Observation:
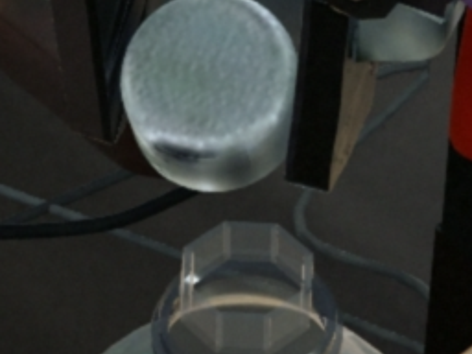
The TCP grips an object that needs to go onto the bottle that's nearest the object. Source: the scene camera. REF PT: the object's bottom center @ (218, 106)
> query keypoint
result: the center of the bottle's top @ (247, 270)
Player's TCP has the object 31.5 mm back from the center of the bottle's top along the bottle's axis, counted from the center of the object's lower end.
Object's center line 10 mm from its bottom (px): (208, 79)
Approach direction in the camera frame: [-0.04, 0.66, 0.75]
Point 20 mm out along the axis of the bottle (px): (247, 180)
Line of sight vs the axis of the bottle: 41 degrees
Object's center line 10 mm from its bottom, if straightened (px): (217, 57)
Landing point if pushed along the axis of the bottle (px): (218, 250)
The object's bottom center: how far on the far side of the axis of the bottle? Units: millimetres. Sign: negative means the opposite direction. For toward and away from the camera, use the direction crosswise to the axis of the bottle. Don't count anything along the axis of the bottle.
4.0
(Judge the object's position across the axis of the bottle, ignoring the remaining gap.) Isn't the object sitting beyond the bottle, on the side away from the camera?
Yes
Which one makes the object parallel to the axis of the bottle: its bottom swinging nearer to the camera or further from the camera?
Nearer
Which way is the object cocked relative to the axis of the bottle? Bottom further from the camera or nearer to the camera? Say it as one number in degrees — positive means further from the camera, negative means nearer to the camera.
22
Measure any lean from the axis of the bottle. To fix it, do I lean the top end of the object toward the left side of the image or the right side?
Right side
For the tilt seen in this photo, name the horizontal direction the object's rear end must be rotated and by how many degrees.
Right, 8°
